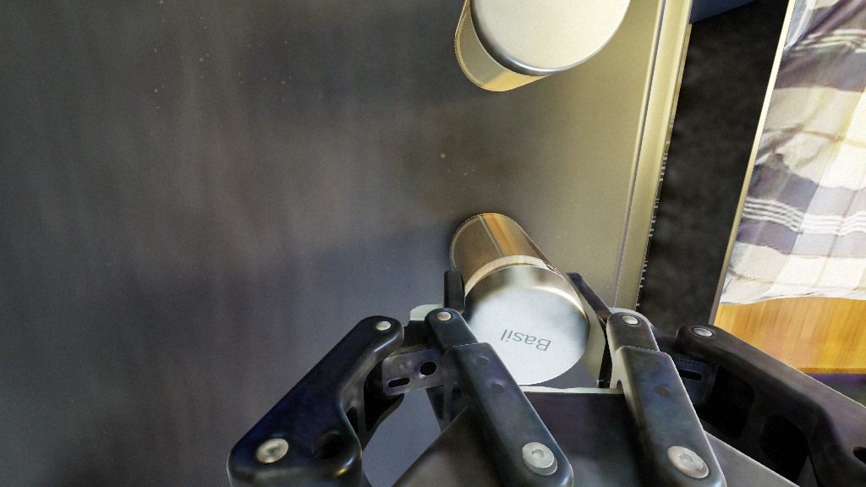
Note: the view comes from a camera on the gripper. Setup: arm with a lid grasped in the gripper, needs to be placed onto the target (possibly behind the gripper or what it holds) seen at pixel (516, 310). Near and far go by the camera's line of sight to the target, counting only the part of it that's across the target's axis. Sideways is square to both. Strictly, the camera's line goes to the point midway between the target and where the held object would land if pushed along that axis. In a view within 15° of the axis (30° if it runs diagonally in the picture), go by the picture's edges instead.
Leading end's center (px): [519, 315]
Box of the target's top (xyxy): [460, 258, 571, 359]
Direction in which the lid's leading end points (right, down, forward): [0.03, -0.46, 0.89]
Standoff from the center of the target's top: 4 mm
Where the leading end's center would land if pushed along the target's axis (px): [516, 310]
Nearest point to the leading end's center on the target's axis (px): [518, 316]
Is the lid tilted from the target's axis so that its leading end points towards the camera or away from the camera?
Towards
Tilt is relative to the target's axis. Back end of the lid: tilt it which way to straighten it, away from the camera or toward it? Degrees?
Toward the camera, 8°
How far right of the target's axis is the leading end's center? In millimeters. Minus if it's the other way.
0
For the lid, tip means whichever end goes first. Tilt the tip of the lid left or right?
Left
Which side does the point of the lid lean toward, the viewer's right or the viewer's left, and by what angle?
The viewer's right, 6°
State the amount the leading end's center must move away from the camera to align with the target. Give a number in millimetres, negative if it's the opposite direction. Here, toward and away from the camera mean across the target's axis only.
0
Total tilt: 10 degrees
